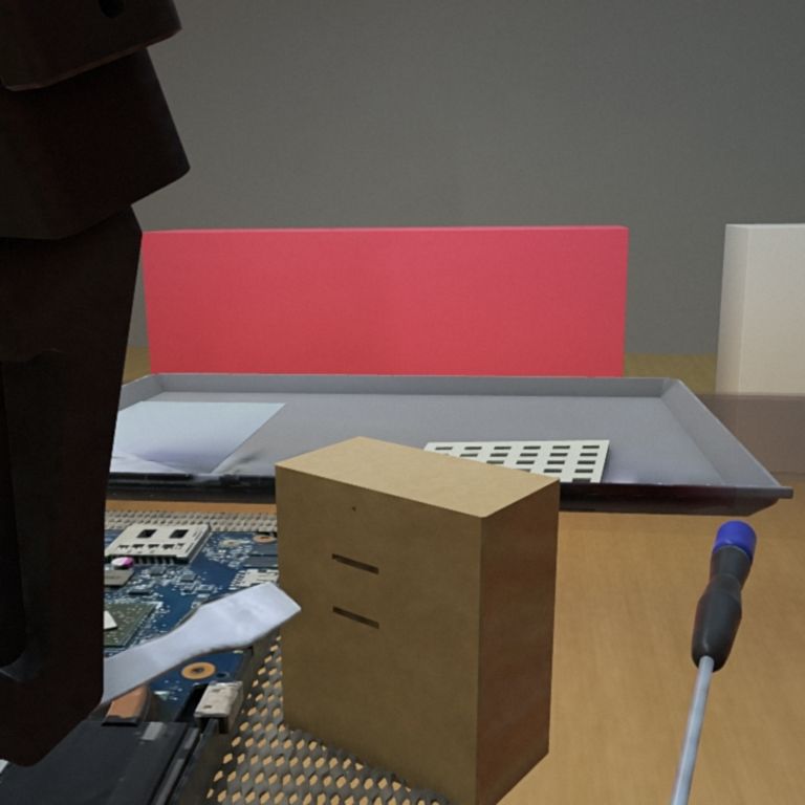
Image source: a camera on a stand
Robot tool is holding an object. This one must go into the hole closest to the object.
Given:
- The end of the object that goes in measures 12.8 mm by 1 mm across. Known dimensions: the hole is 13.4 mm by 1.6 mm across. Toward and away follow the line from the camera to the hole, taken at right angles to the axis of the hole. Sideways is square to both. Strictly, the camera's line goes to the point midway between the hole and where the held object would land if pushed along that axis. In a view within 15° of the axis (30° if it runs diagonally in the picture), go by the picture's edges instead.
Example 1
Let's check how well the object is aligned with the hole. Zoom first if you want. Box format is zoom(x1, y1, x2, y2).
zoom(10, 375, 440, 805)
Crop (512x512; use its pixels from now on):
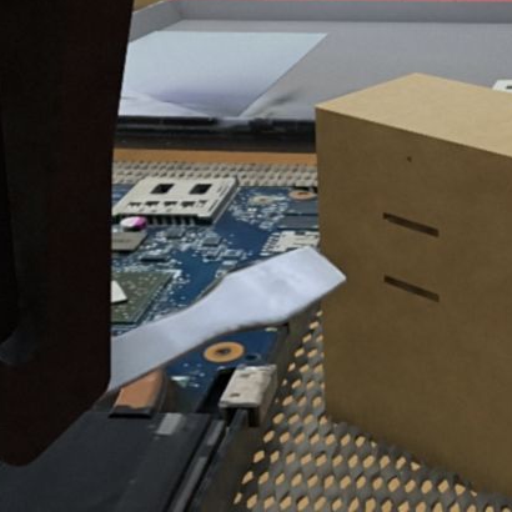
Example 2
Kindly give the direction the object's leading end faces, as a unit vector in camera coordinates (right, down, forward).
[0.61, -0.17, 0.78]
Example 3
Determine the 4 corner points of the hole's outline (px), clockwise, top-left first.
[382, 211], [438, 229], [438, 238], [383, 219]
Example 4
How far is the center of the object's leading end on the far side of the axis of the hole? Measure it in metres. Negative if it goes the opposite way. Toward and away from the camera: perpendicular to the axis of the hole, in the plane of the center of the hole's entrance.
0.001
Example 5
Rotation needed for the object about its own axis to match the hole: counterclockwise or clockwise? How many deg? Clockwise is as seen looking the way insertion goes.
Counterclockwise, 18 deg
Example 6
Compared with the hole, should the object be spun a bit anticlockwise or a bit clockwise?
anticlockwise
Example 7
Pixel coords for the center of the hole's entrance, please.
[410, 224]
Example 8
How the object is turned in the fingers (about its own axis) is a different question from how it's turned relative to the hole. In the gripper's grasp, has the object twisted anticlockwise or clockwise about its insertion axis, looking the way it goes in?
Clockwise
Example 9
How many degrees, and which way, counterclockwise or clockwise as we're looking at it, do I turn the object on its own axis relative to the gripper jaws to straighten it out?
18 degrees counterclockwise
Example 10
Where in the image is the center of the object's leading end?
[331, 261]
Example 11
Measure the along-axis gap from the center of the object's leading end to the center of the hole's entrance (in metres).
0.020 m
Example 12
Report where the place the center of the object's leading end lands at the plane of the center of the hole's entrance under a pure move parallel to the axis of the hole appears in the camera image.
[407, 224]
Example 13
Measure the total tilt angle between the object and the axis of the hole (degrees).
0 deg
